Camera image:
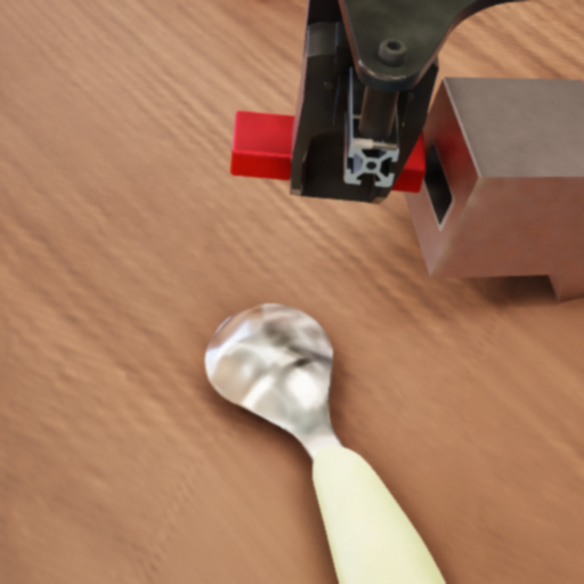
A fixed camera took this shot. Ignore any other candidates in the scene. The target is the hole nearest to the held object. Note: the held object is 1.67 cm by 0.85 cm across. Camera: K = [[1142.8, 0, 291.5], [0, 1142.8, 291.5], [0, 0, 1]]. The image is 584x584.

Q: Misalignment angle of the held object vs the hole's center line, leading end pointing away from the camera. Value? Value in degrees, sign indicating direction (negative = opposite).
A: -13.5

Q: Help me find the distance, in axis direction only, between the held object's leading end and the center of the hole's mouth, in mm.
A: 3

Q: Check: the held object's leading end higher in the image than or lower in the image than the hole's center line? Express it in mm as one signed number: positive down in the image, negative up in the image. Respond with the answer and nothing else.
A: -6

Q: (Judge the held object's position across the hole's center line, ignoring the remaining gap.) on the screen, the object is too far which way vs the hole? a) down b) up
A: b

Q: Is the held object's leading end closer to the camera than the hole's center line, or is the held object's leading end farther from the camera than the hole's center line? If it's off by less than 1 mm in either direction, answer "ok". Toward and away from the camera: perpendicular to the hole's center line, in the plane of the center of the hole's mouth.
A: farther

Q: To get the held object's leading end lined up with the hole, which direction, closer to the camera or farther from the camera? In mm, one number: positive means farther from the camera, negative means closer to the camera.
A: -3

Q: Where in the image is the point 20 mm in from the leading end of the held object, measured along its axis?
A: (344, 152)

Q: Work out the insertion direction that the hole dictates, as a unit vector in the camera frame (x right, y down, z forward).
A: [0.96, -0.03, 0.27]

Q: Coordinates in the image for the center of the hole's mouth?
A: (436, 184)

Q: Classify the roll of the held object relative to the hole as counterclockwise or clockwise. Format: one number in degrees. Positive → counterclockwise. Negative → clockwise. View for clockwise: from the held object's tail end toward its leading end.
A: 4.4

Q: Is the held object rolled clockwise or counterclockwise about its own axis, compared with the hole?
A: counterclockwise

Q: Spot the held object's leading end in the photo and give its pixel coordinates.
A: (422, 160)

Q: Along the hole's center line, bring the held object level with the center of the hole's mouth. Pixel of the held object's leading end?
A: (431, 160)

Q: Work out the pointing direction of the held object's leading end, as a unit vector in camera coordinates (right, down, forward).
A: [0.99, 0.09, 0.05]

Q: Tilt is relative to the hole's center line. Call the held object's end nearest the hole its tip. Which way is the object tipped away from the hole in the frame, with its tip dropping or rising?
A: dropping

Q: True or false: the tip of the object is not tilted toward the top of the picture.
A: True

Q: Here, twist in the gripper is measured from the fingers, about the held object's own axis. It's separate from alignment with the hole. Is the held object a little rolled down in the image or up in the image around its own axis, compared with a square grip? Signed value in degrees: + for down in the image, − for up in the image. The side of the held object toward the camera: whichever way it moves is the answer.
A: 2.0

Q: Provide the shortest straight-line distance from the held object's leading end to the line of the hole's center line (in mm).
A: 7
